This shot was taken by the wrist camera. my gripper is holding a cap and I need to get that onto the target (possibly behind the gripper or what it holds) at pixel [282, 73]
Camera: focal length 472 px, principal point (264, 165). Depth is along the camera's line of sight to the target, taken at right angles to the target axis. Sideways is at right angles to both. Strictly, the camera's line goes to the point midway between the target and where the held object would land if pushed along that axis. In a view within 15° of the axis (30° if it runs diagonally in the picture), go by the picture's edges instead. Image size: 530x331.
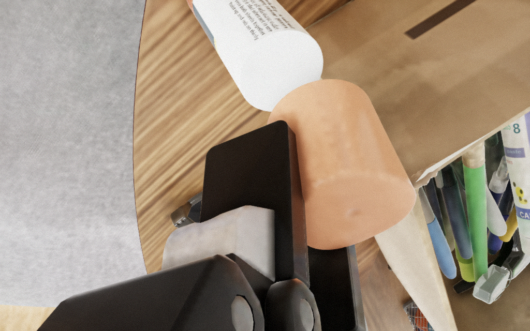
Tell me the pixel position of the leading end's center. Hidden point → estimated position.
(319, 123)

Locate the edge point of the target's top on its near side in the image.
(258, 42)

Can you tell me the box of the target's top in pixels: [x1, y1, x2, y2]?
[239, 31, 323, 111]

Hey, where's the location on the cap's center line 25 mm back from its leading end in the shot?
(347, 196)

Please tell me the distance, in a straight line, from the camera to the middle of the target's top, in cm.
14.3 cm

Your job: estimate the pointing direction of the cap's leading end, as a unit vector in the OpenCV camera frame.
[-0.17, -0.71, 0.68]

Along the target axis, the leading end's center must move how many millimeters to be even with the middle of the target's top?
26.9 mm

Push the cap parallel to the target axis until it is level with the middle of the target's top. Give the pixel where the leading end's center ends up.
(281, 73)

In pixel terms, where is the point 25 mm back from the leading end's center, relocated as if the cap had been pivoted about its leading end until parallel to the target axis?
(367, 185)

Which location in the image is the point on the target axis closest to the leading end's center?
(320, 122)

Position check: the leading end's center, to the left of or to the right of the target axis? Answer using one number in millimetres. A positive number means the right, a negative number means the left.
-0.3

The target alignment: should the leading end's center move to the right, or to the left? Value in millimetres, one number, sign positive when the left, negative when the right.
-0.3

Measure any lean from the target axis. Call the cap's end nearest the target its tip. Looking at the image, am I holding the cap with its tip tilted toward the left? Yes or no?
No
